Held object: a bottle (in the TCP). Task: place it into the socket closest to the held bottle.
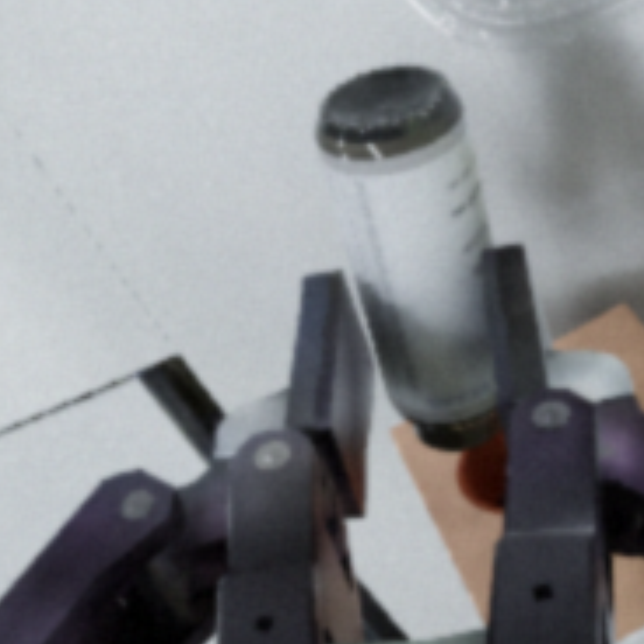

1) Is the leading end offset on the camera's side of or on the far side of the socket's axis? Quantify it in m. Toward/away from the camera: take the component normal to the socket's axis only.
camera's side, 0.0063 m

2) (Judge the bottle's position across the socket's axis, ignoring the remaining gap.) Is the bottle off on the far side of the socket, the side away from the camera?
No

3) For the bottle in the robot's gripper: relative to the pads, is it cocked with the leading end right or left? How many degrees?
0°

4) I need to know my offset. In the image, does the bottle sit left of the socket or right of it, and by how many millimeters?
Left of it, 7.1 mm

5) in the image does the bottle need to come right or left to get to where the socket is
right
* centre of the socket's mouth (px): (519, 459)
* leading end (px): (459, 416)
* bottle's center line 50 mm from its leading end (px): (409, 202)
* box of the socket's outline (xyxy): [463, 414, 577, 507]
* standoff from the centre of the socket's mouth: 0.0252 m
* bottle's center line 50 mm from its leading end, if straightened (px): (362, 217)
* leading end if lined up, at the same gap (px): (483, 380)
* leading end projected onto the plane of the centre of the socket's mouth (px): (498, 494)
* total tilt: 9°
